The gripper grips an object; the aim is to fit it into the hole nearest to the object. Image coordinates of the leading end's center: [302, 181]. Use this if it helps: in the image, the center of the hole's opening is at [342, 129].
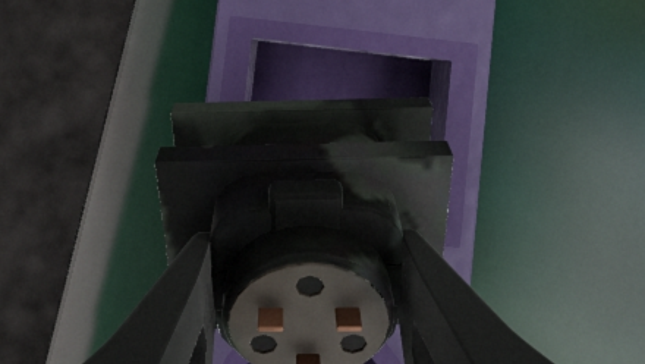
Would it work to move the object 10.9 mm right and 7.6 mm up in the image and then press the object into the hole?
No. Tilt the object's tail end 27° up in the image, pivoting on its leading end. Roll it 8° clockwise, as seen from its tail end. Then make that move, and guide it straight in.
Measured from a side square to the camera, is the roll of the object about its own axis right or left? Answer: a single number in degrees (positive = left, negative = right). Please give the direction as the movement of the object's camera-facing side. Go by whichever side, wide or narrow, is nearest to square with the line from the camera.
-1
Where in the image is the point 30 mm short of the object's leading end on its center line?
[307, 296]
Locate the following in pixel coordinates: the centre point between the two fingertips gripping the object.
[305, 257]
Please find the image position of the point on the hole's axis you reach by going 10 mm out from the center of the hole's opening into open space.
[345, 134]
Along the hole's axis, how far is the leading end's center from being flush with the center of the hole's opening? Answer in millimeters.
Hard to tell when looking along the axis: roughly 22 to 40 mm. A side view would help.
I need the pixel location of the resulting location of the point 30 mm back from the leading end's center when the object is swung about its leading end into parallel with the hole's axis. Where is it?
[303, 218]
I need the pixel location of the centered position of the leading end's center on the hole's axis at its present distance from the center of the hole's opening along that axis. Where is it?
[352, 145]
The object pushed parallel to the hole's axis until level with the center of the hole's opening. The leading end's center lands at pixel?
[302, 158]
